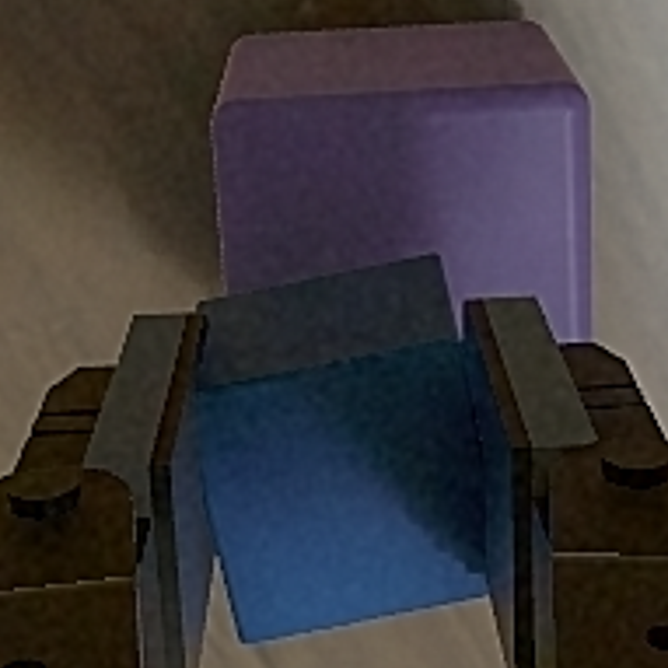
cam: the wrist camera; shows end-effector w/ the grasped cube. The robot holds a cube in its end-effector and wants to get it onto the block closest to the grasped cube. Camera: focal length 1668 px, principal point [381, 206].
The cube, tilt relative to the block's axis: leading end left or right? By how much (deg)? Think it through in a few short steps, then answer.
Leading end at [342, 388]
20 mm back along its center line: [346, 473]
If it were straight, that would be at [344, 476]
The difference has a component of 2.7 px right
At about 11.08 px/mm, that's 2.7 / 11.08 = 0.2 mm
Its tail end leans asin(0.2 / 20) = 1° that way, so its leading end points left
Answer: left, 1°
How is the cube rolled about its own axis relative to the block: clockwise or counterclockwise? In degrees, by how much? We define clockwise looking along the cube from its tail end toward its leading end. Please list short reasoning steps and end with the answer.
Across its leading end, its midline runs from [222, 413] to [462, 364]
Matched to the block, that would run from [219, 396] to [464, 381]
So it's rolled about 9° counterclockwise
Answer: counterclockwise, 9°
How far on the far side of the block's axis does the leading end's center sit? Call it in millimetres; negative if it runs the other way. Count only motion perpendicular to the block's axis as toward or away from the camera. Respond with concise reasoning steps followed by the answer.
Leading end at [342, 388], block at [408, 278]
Gap along the axis ≈ 17.2 mm
Pushed straight on, it lands at [341, 327]
Its miss has a component of 44.1 px away from the camera
Scale that way ≈ 8.45 px/mm
Offset = 44.1 / 8.45 = 5.2 mm
Answer: 5.2
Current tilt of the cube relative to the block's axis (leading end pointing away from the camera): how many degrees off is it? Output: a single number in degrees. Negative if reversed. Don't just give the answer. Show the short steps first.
If it were straight, the cube would be seen about 23° from end-on
It's seen about 23° from end-on
Its tail end leans 23 - 23 = 0°
Answer: 0
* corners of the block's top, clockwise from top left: [212, 110], [588, 90], [592, 434], [240, 454]
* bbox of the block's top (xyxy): [212, 90, 592, 454]
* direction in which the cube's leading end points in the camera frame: [-0.04, -0.28, 0.96]
